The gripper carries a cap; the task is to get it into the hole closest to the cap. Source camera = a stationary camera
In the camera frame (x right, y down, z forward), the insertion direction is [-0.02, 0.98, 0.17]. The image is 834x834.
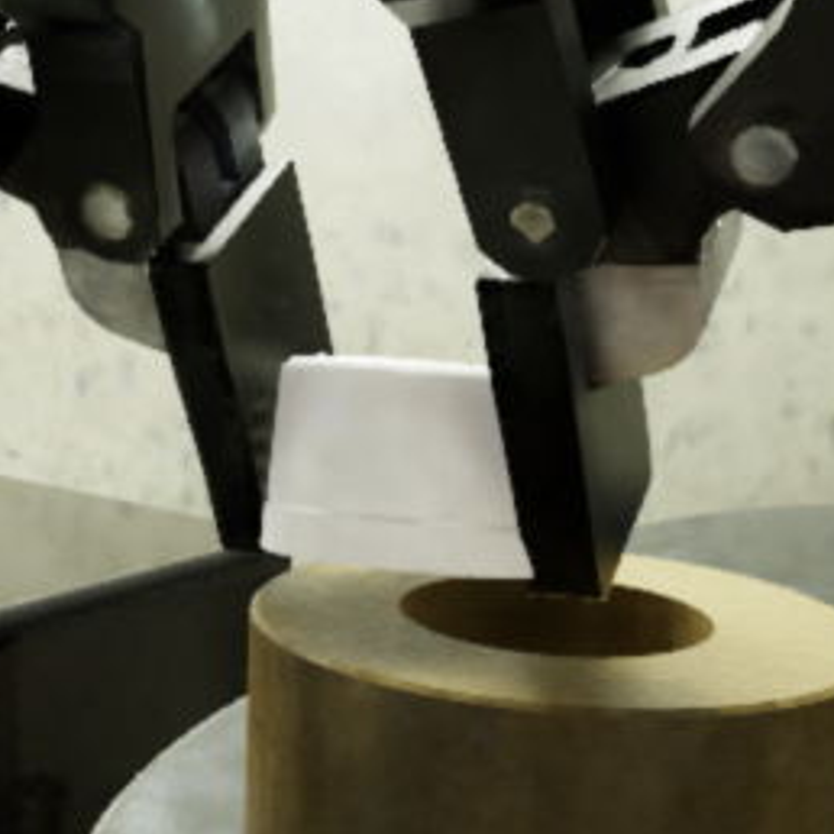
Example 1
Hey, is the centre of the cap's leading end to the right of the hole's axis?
no
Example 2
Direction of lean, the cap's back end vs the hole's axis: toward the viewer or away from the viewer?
away
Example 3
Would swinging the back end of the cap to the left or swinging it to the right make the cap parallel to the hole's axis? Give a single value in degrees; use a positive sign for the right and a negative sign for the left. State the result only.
-2
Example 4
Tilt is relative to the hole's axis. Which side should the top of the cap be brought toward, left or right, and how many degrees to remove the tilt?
Left, 2°
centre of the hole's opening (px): [553, 612]
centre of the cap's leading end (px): [403, 561]
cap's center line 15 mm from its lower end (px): [416, 415]
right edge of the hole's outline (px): [714, 623]
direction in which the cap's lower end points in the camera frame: [-0.09, 1.00, 0.01]
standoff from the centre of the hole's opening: 0.0043 m
